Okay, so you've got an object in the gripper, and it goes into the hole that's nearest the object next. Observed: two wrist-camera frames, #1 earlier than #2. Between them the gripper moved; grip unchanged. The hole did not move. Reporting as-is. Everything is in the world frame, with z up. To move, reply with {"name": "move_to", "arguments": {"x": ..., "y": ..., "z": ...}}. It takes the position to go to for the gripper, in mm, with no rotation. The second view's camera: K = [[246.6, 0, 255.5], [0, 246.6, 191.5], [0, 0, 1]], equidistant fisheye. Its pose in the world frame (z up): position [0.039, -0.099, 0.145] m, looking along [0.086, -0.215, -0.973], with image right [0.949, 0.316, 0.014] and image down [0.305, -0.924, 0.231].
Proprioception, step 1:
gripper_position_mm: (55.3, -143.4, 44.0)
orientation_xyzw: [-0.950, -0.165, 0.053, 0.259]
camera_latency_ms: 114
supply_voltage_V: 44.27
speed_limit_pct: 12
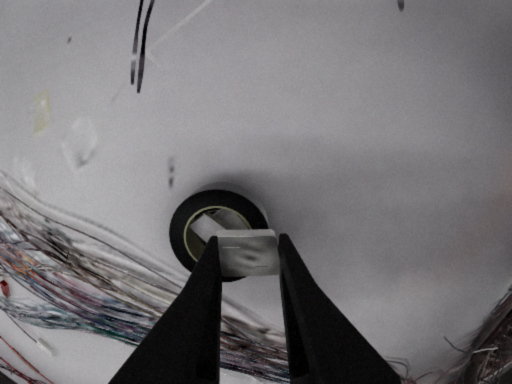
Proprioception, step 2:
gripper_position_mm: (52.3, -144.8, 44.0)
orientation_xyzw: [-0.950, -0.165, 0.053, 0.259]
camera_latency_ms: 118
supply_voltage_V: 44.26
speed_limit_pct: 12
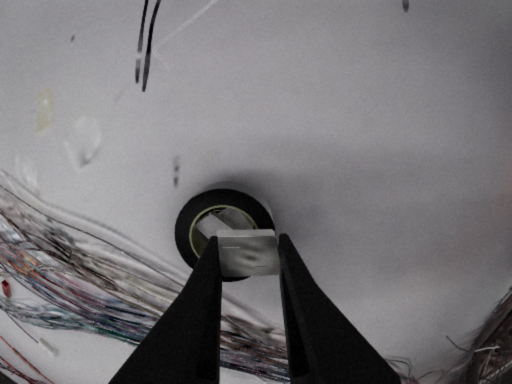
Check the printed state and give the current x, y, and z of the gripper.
(52.3, -144.8, 44.0)
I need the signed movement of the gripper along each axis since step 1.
(-3.0, -1.4, 0.0)
